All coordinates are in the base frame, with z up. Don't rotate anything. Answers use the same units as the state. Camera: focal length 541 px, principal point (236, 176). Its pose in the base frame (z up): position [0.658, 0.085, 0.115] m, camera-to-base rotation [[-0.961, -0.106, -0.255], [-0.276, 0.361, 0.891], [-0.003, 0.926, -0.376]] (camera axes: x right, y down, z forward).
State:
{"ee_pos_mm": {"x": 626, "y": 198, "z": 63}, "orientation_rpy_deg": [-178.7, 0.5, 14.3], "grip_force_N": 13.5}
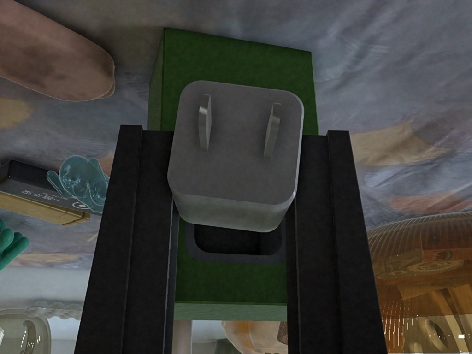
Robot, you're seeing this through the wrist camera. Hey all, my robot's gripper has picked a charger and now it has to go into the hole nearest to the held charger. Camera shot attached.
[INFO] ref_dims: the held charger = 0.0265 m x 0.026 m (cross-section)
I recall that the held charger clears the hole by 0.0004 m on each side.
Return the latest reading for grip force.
13.5 N
